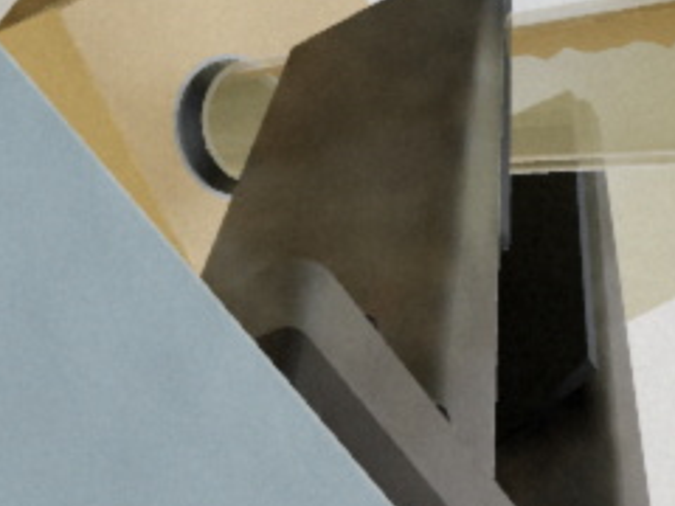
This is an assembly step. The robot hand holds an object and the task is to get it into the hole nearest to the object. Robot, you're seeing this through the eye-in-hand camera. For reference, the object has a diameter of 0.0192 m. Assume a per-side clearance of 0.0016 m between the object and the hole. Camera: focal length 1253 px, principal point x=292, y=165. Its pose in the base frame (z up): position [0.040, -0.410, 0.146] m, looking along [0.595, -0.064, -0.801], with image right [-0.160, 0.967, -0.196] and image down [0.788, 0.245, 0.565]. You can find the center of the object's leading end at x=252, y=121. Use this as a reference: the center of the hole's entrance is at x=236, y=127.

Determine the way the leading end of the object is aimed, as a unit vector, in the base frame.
[0.59, -0.64, -0.49]

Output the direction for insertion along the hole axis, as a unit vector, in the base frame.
[0.64, -0.61, -0.46]

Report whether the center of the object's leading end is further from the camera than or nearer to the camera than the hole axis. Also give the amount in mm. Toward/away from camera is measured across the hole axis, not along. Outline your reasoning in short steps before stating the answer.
Leading end at x=252, y=121, hole at x=236, y=127
Gap along the axis ≈ 9.4 mm
Pushed straight in, it lands at x=218, y=129
Its miss has a component of 17.7 px nearer to the camera
Scale that way ≈ 5.08 px/mm
Offset = 17.7 / 5.08 = 3.5 mm
So: nearer, 3.5 mm

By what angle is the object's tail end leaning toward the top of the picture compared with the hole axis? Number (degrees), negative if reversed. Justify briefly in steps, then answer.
Leading end at x=252, y=121
50 mm back along its center line: x=492, y=96
If it were straight, that would be at x=489, y=70
The difference has a component of 25.5 px toward the bottom of the picture
At about 8.14 px/mm, that's 25.5 / 8.14 = 3.1 mm
Its tail end leans asin(3.1 / 50) = 4° that way, so its leading end points toward the top of the picture
So: -4
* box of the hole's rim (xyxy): [178, 59, 291, 196]
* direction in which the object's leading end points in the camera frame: [-0.61, 0.04, 0.79]
